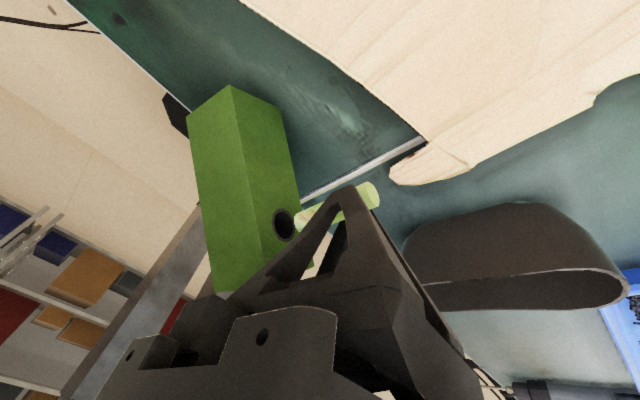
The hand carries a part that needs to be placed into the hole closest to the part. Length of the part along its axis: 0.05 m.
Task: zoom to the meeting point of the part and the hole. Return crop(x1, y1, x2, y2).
crop(240, 180, 340, 280)
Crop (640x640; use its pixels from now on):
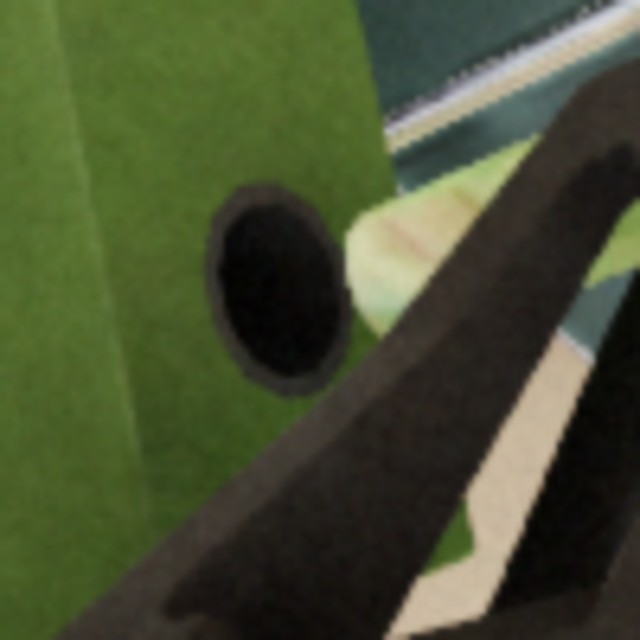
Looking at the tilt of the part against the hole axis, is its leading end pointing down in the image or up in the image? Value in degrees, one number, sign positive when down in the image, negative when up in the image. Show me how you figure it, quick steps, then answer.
Leading end at [385, 285]
10 mm back along its center line: [468, 250]
If it were straight, that would be at [471, 262]
The difference has a component of 12.1 px up in the image
At about 10.93 px/mm, that's 12.1 / 10.93 = 1.1 mm
Its tail end leans asin(1.1 / 10) = 6° that way, so its leading end points down in the image
Final answer: 6
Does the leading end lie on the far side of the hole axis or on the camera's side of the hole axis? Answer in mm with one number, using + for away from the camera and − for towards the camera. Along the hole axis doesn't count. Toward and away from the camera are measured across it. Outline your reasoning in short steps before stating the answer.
Leading end at [385, 285], hole at [282, 288]
Gap along the axis ≈ 7.3 mm
Pushed straight in, it lands at [326, 301]
Its miss has a component of 39.8 px away from the camera
Scale that way ≈ 6.63 px/mm
Offset = 39.8 / 6.63 = 6.0 mm
Final answer: 6.0
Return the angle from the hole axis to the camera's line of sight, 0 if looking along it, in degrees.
51
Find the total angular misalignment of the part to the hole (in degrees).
6
